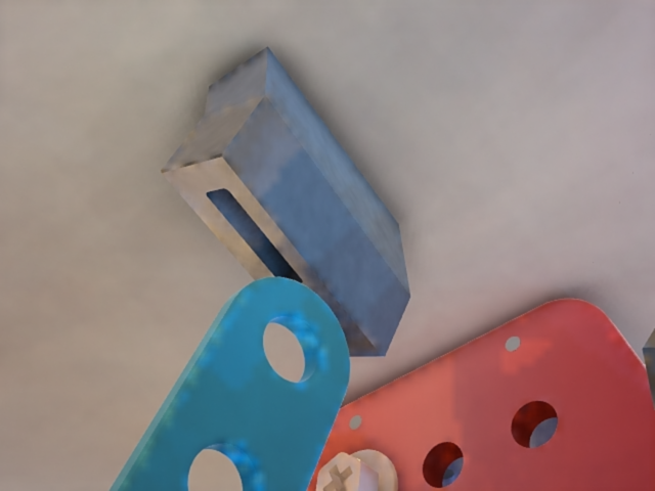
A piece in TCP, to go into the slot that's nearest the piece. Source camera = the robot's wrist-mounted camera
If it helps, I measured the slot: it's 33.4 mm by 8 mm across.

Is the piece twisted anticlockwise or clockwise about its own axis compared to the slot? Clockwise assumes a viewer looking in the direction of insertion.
Anticlockwise
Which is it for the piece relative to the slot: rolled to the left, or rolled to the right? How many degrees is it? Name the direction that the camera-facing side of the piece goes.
16° left
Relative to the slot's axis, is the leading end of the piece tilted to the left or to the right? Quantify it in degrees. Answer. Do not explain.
0°
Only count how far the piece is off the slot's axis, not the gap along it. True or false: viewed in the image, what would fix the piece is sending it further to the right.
False
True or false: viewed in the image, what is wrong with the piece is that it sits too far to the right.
True
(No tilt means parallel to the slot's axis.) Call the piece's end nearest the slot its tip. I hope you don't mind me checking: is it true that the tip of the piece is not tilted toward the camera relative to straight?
Yes
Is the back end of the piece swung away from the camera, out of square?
No
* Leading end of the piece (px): (311, 298)
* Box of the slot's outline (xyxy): [204, 187, 304, 285]
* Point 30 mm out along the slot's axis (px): (195, 335)
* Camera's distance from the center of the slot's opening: 18.3 cm
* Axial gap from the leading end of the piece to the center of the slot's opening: 0.0074 m
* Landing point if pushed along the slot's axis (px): (323, 275)
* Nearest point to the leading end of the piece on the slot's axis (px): (242, 261)
